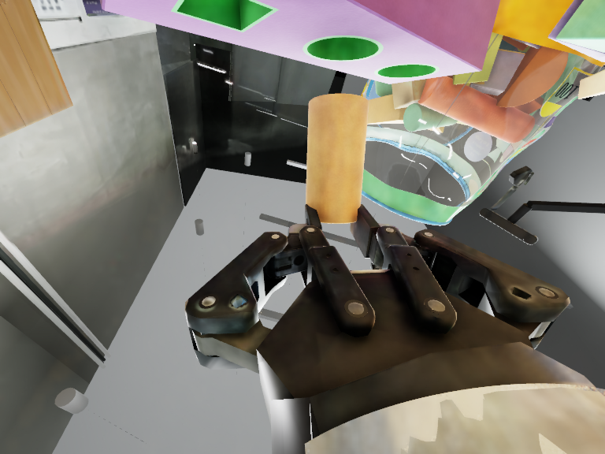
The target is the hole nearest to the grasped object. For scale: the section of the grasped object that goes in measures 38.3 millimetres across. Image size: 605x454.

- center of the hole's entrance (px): (342, 50)
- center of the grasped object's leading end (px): (338, 102)
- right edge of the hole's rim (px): (378, 50)
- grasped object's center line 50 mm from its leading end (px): (334, 182)
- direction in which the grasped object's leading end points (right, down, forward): [0.02, -0.97, -0.23]
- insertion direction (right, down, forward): [0.03, -0.93, -0.37]
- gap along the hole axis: 26.4 mm
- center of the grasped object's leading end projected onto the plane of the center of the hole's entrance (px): (342, 52)
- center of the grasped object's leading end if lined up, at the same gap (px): (338, 101)
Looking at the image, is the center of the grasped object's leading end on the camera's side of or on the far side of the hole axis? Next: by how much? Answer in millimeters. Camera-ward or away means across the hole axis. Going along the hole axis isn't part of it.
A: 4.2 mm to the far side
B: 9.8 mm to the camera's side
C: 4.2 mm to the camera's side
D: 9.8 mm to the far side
A
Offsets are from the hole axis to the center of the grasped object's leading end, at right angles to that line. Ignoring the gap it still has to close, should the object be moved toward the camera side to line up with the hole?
Yes
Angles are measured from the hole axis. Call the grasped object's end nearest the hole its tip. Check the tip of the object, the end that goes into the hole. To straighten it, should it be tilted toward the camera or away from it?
Toward the camera
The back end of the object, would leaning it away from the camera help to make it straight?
Yes
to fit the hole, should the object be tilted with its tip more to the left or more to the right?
right
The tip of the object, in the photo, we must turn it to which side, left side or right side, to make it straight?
right
